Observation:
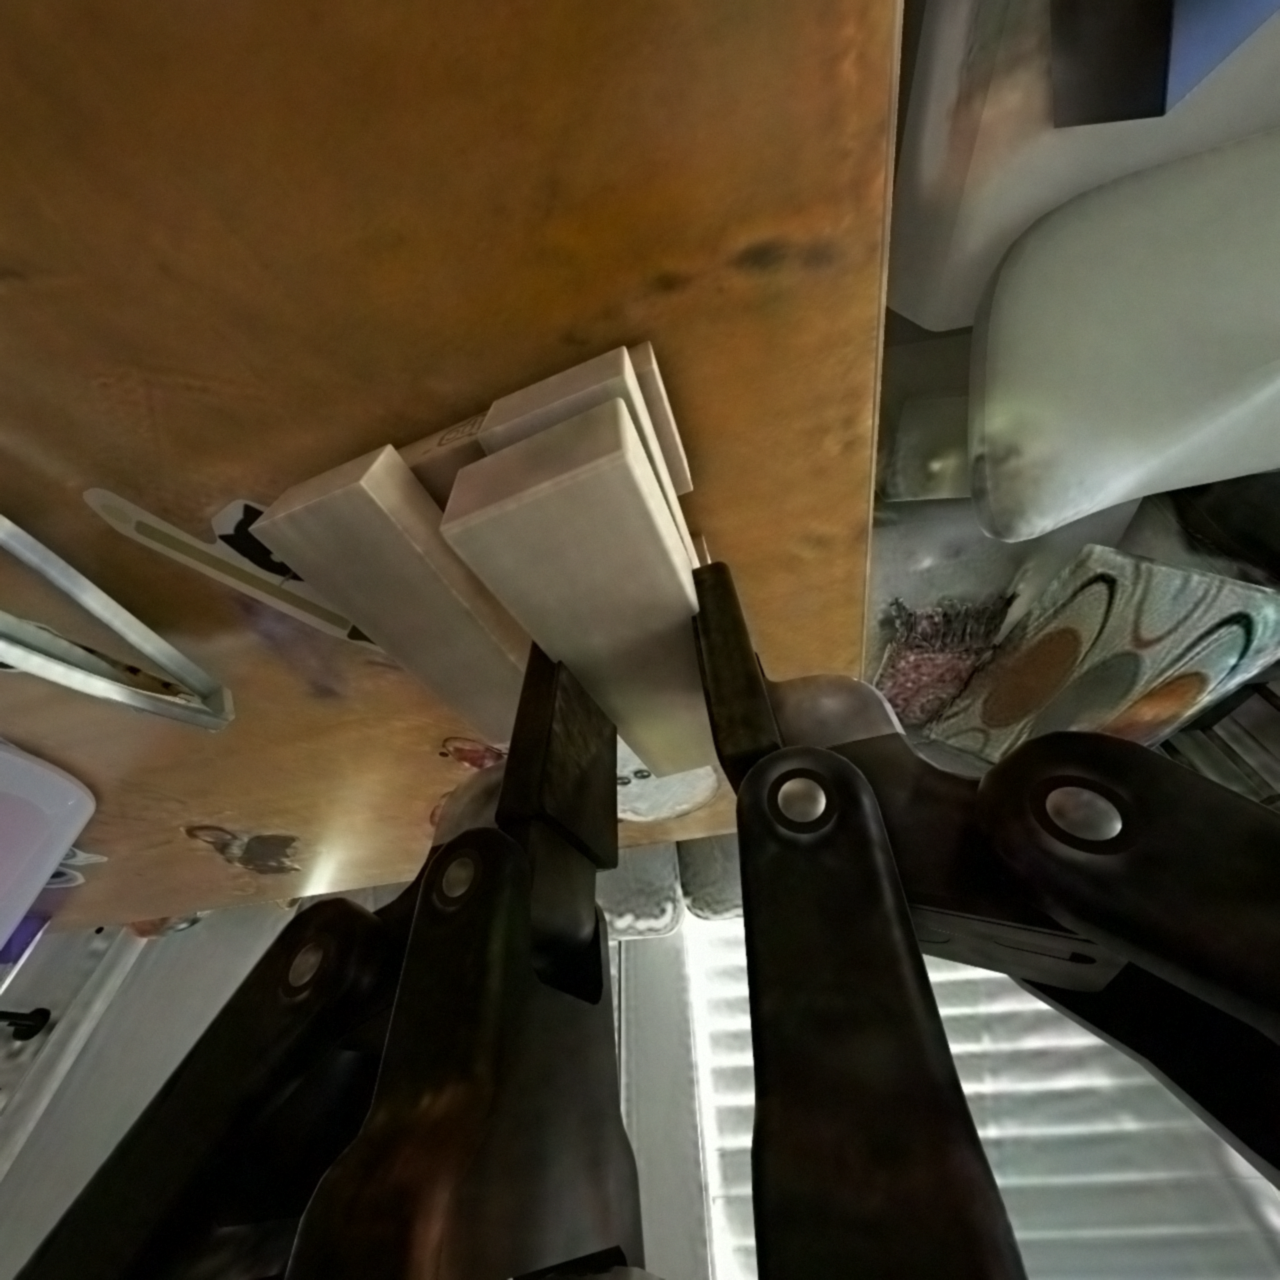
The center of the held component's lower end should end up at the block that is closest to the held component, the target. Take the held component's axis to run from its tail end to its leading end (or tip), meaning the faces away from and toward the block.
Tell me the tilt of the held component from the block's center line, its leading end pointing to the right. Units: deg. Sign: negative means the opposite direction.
-2.8

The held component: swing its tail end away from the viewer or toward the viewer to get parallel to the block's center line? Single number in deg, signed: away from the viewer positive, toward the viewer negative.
-3.0

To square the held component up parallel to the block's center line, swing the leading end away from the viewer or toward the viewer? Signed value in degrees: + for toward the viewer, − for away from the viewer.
-3.0

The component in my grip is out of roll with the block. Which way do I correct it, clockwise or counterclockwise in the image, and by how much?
Clockwise, by 1.8°.

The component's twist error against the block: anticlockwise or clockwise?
The twist error is anticlockwise.
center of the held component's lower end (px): (640, 614)
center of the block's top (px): (636, 592)
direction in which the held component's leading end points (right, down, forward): [-0.08, -0.75, 0.66]
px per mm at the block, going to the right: 5.0
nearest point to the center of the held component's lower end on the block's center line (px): (637, 616)
